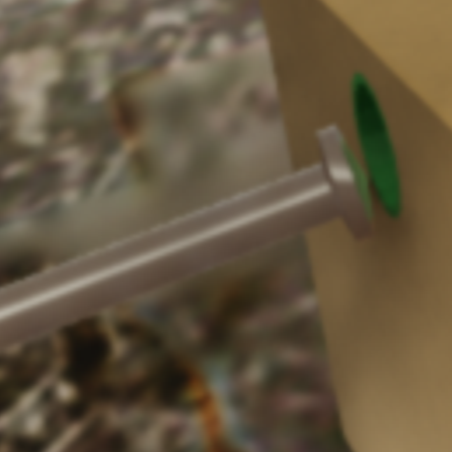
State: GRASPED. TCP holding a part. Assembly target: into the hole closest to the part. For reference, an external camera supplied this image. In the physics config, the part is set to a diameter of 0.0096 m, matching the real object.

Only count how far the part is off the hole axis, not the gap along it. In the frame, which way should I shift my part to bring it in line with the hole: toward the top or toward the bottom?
top
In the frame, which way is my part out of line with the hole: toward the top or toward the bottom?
bottom
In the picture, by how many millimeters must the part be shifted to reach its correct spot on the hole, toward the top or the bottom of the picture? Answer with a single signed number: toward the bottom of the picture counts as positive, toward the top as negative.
-2 mm
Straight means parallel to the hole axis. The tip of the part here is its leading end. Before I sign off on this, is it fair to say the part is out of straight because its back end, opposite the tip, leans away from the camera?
Yes
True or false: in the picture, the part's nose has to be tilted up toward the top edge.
False
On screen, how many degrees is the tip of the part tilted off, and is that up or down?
5°, up
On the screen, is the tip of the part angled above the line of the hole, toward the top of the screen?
Yes
